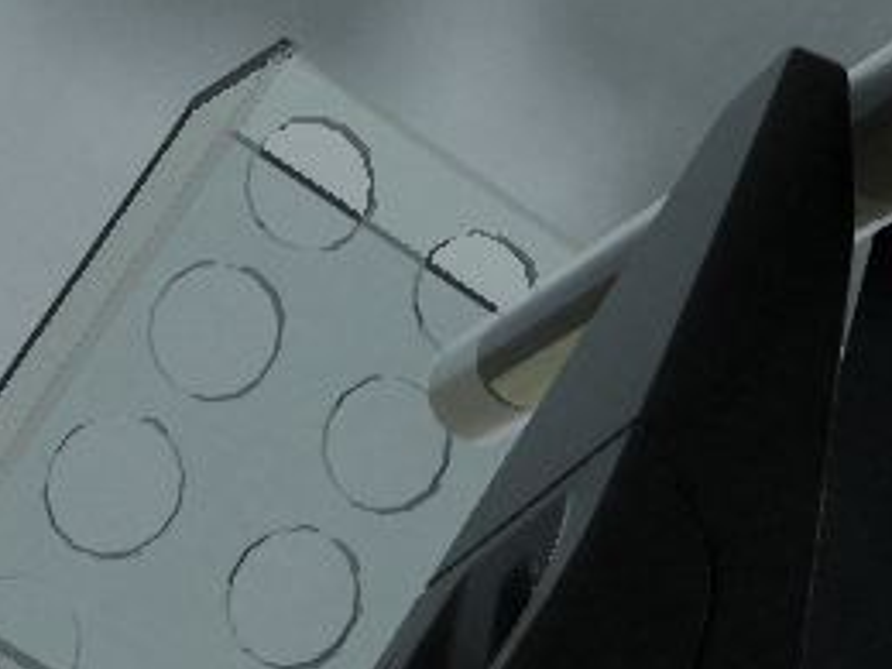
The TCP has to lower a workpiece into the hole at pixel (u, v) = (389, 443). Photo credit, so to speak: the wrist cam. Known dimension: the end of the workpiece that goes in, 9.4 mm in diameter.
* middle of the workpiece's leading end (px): [471, 393]
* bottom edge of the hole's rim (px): [385, 510]
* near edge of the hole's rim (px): [325, 441]
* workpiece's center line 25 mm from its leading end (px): [585, 323]
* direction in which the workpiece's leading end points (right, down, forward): [-0.42, 0.41, 0.81]
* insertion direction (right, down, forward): [-0.34, 0.21, 0.92]

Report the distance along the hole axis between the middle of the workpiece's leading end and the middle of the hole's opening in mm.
Unclear when looking along the axis: about 0 to 8 mm. A side view would help.
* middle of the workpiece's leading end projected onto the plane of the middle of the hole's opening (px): [454, 393]
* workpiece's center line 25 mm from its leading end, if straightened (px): [560, 392]
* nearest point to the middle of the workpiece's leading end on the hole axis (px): [404, 444]

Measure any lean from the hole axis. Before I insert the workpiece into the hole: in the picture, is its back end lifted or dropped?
Lifted

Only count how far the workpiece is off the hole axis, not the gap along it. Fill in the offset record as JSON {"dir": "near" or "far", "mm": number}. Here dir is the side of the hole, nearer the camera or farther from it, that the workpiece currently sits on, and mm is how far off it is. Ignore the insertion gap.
{"dir": "far", "mm": 5.9}

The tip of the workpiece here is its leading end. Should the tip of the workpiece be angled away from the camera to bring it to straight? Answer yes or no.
yes

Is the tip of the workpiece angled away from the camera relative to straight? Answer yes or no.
no
